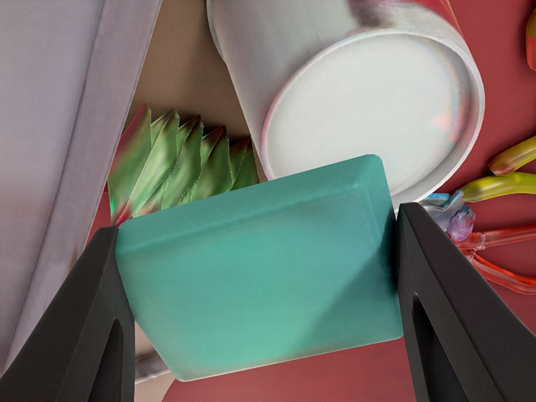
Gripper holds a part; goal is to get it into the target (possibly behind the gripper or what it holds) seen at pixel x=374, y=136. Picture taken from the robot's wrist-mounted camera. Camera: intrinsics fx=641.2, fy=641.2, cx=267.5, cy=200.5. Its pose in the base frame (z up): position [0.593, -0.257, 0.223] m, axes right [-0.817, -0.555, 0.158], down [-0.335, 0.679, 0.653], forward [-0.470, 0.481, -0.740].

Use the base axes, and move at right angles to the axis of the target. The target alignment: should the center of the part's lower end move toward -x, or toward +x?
-x
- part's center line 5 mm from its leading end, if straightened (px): [281, 284]
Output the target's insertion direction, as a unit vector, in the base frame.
[0.00, 0.00, -1.00]
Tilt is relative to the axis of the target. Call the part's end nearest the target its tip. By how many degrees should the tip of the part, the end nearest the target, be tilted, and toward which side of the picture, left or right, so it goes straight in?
6° to the left
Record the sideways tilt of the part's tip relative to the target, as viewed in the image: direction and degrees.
Right, 6°
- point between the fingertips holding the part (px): [260, 235]
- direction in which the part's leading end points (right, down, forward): [-0.05, -0.66, 0.75]
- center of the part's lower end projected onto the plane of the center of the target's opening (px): [250, 152]
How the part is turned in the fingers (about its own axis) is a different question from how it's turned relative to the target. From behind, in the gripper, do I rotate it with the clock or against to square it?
with
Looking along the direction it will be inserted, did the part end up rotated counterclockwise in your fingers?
Yes
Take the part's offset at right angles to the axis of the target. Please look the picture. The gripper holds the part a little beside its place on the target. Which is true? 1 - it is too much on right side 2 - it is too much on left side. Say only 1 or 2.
2
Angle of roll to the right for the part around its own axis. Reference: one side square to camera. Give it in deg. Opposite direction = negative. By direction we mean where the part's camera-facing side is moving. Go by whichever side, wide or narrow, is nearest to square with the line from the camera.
-13
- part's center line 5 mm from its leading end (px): [278, 284]
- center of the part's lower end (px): [276, 264]
